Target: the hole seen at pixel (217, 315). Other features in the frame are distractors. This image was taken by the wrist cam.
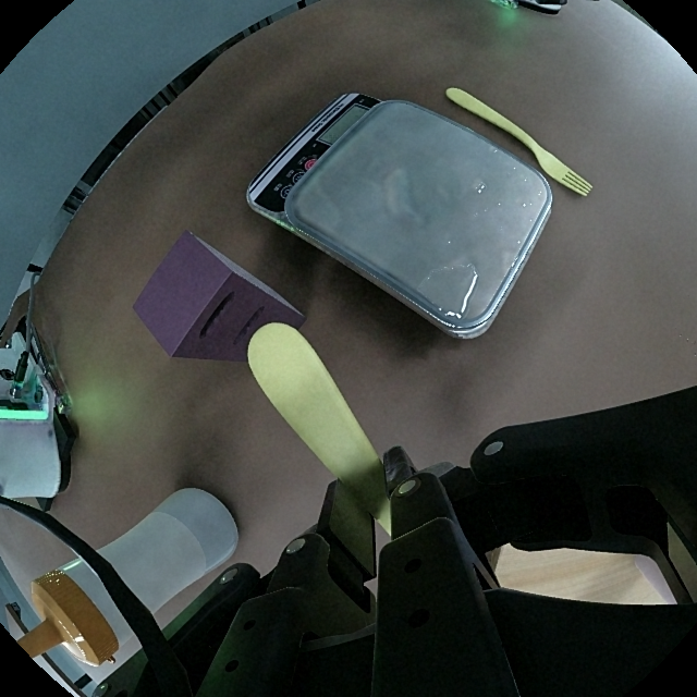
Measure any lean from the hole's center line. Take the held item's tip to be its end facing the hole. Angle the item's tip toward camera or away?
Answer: away

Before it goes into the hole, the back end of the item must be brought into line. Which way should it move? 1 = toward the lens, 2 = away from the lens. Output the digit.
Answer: 1

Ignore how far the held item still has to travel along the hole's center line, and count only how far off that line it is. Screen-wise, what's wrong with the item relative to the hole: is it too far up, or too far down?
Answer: It's too far up on the screen.

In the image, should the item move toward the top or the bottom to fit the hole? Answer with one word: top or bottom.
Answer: bottom

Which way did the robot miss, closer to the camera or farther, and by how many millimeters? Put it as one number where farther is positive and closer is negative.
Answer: -7.4 mm

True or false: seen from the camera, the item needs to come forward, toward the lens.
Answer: False

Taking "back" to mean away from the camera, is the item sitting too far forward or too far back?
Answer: too far forward

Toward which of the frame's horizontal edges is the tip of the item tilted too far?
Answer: Toward the top edge
